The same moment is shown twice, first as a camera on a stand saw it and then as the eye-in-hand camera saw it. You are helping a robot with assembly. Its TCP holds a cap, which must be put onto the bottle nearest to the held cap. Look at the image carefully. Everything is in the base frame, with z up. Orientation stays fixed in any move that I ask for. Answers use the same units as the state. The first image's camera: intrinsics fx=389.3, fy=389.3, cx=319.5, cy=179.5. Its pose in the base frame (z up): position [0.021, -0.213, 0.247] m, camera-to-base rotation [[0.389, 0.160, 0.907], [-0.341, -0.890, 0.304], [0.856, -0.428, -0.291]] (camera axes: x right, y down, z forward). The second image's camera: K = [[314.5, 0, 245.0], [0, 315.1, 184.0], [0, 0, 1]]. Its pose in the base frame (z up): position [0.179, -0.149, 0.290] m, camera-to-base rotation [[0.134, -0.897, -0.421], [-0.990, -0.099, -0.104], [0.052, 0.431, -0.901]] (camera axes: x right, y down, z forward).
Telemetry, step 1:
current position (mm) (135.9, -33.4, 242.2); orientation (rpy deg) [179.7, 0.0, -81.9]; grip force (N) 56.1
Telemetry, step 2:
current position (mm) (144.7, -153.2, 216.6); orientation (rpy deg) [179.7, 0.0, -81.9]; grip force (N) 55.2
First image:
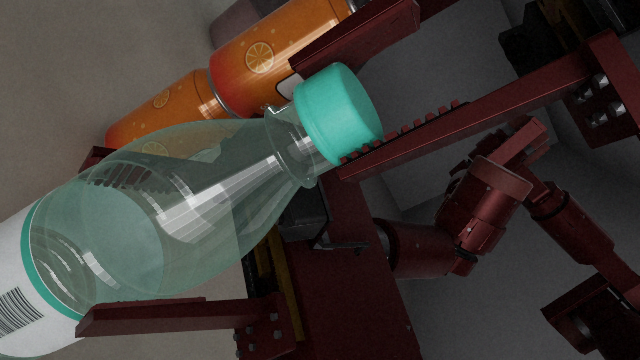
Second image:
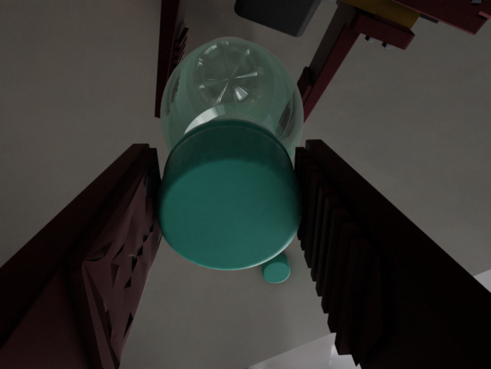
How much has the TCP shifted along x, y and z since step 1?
(8.8, -119.8, -25.6)

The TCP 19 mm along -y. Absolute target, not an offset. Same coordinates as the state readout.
(144.7, -172.2, 216.6)

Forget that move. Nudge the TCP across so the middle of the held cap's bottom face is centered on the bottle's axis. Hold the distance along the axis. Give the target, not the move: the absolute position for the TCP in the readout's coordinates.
(145.3, -155.0, 216.6)
